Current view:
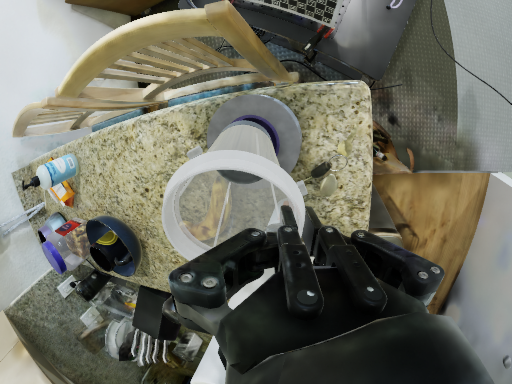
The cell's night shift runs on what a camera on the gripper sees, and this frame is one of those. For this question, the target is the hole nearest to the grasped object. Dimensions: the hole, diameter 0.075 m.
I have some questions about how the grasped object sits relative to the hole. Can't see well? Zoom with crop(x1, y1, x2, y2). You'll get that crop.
crop(80, 60, 350, 330)
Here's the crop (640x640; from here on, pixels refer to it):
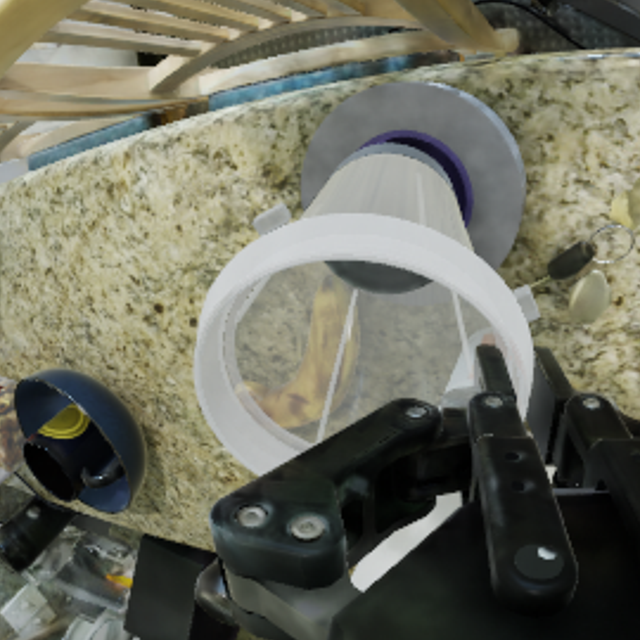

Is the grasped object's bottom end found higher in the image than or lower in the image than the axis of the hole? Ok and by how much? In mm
Higher, 3.5 mm

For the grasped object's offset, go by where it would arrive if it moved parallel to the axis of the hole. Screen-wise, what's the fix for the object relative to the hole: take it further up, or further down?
Take it further down on the screen.

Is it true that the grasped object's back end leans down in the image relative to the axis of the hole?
Yes

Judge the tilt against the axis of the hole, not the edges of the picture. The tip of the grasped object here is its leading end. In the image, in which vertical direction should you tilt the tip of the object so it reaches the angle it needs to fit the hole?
Down

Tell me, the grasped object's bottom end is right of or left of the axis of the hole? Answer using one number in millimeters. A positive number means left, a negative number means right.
-2.2
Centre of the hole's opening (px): (404, 198)
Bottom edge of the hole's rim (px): (405, 257)
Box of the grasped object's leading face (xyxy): [325, 142, 455, 263]
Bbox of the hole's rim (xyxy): [347, 136, 466, 257]
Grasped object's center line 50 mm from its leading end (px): (383, 244)
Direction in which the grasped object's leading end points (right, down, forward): [0.01, -0.53, 0.85]

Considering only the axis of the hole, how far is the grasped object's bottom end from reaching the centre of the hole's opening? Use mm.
Can't tell exactly from this far: about 11 to 45 mm. A closer look would help.
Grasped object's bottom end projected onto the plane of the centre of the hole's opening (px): (408, 192)
